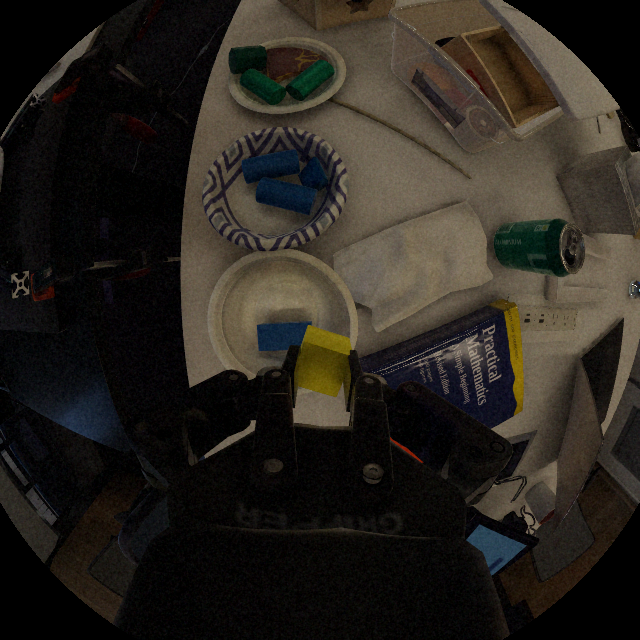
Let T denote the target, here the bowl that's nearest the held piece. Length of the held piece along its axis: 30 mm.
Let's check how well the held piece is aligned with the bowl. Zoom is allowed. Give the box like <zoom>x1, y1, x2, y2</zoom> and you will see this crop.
<zoom>60, 180, 440, 560</zoom>
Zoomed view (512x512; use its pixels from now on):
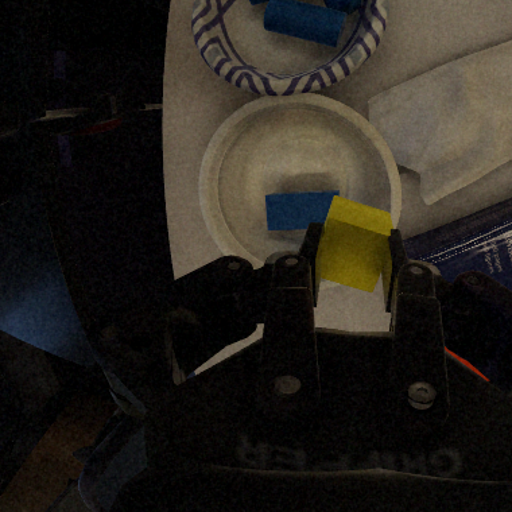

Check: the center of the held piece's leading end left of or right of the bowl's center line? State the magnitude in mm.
38.4 mm right

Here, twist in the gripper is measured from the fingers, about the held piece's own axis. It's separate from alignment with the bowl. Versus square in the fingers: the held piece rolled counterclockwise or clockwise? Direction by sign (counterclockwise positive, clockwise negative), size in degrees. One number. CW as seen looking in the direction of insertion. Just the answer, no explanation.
-15

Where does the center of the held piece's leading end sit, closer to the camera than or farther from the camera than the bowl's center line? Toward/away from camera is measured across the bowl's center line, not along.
closer
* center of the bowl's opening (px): (295, 200)
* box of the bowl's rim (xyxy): [208, 103, 391, 282]
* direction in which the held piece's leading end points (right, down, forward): [0.02, -0.29, 0.96]
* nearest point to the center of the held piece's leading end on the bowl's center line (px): (273, 239)
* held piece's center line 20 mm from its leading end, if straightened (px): (352, 245)
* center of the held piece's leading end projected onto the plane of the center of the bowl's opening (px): (353, 192)
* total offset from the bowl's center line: 42.7 mm
